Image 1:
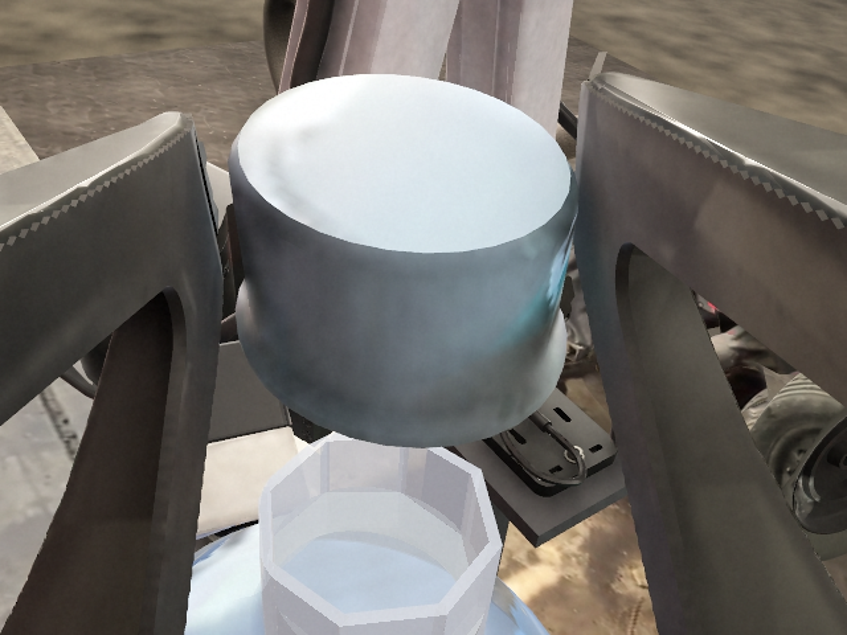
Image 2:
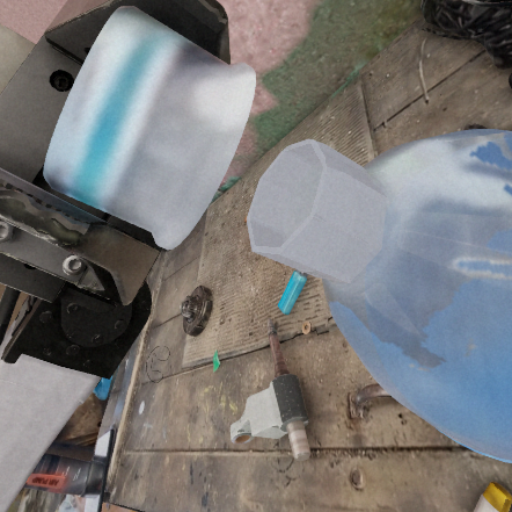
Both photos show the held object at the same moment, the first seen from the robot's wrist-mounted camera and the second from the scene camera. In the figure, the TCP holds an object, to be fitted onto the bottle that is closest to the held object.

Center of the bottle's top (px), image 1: (380, 515)
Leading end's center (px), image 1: (402, 322)
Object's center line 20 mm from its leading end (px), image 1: (419, 159)
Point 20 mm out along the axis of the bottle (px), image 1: (390, 385)
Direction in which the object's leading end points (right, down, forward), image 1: [-0.09, 0.73, 0.68]
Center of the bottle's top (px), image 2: (281, 195)
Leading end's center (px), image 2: (204, 156)
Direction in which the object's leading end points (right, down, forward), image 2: [0.85, 0.39, 0.35]
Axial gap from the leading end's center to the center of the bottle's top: 21.9 mm
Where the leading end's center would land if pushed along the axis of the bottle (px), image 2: (298, 202)
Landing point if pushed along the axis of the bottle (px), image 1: (390, 465)

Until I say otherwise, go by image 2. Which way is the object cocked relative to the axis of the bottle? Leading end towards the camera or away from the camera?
Towards

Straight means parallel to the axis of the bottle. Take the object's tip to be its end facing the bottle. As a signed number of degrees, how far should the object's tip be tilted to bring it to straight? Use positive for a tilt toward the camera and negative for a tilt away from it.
-5°

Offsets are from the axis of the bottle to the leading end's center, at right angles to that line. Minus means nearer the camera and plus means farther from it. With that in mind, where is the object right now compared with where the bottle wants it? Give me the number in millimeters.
-7.6 mm

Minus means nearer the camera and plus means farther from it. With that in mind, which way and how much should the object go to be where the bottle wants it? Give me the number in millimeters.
+7.6 mm

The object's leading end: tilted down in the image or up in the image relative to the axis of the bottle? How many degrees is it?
Up, 1°
